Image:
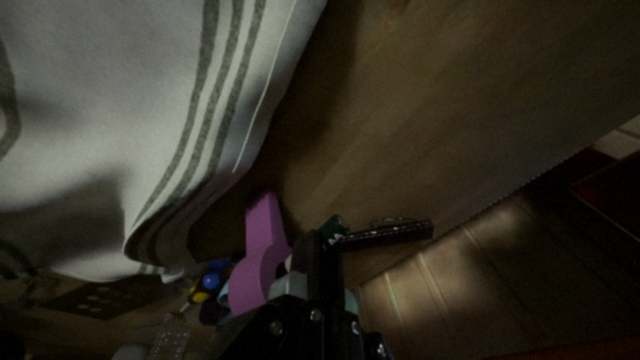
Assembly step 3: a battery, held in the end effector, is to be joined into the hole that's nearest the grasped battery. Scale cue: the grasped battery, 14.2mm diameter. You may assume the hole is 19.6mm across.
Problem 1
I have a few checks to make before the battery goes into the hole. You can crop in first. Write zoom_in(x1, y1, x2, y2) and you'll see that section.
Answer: zoom_in(260, 200, 390, 330)
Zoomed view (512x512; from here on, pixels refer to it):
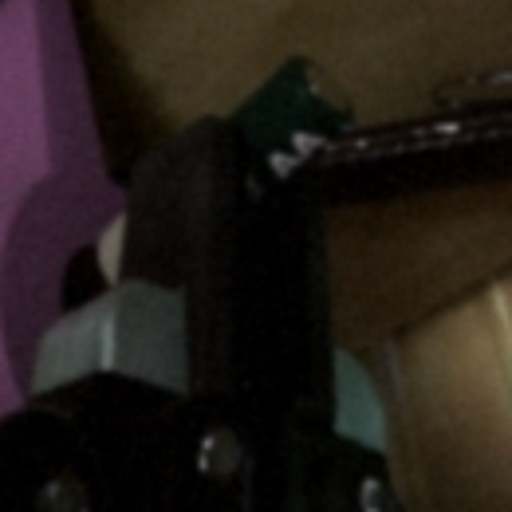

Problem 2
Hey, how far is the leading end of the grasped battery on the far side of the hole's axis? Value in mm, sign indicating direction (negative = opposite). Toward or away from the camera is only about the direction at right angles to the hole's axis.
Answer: 1.3

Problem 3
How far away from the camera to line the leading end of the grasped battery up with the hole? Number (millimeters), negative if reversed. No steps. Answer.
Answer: -1.3
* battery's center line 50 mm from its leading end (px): (324, 88)
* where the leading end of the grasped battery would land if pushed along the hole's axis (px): (100, 278)

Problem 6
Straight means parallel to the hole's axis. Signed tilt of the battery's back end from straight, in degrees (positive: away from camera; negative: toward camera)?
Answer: -4°

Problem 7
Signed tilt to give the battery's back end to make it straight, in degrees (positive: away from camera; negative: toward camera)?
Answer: +4°
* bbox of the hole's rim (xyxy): [60, 243, 139, 366]

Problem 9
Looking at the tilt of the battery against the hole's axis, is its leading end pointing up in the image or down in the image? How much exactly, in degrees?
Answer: down, 15°

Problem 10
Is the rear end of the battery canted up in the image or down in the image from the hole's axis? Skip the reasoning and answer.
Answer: up
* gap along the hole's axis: 5.6 mm
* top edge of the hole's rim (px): (85, 244)
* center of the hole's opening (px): (101, 302)
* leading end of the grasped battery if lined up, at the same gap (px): (126, 292)

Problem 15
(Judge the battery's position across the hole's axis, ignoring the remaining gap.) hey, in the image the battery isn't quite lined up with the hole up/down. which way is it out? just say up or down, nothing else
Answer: up

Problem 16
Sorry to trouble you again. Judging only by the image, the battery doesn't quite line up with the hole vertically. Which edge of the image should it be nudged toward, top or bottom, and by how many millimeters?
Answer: Bottom, 3.6 mm
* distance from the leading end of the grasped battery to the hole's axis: 3.8 mm
